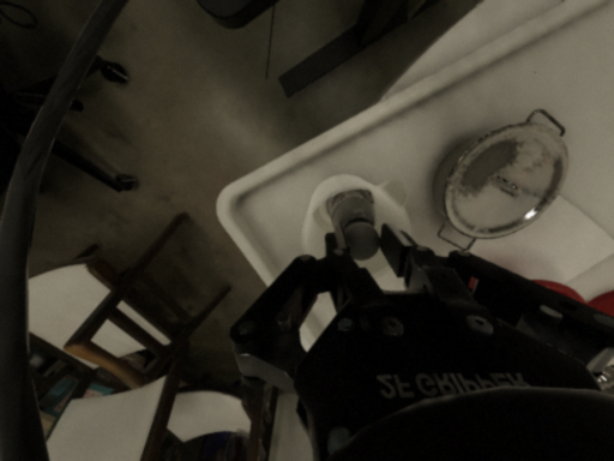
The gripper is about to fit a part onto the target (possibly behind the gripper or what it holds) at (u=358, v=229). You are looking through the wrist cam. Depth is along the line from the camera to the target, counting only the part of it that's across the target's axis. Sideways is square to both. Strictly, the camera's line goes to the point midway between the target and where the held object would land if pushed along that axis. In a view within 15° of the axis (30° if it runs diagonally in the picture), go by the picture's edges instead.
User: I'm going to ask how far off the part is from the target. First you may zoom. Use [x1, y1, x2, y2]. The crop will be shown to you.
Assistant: [280, 200, 400, 320]
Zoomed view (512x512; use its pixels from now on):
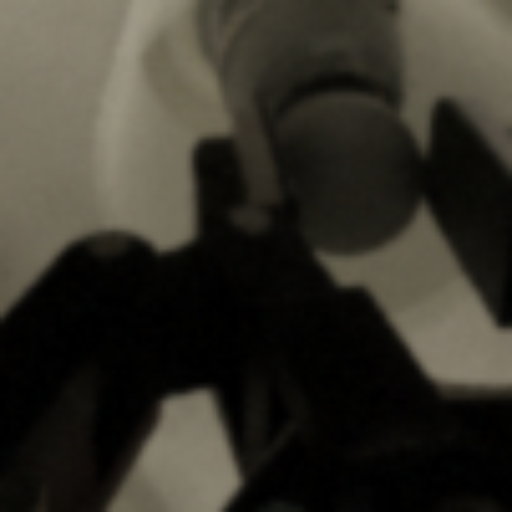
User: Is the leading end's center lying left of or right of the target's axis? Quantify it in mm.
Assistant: 3 mm left
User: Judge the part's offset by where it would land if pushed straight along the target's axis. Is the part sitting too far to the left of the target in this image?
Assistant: Yes
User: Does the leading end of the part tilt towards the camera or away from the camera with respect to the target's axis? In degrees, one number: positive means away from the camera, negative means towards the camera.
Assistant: 13
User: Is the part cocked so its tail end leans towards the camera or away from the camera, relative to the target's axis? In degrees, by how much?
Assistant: 13 deg towards
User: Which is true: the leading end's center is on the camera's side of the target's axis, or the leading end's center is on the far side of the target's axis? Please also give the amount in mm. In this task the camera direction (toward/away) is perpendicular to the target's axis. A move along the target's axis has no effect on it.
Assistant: 5 mm to the far side
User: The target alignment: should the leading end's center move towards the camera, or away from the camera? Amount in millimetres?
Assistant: 5 mm towards
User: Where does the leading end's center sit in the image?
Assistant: [338, 171]
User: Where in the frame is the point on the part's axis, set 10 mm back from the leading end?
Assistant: [350, 184]
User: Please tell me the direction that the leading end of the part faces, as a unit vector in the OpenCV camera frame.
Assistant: [0.02, -0.18, 0.98]
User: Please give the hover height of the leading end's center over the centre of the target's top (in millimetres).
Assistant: 9
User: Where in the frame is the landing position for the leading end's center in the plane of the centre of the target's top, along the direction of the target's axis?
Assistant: [328, 149]
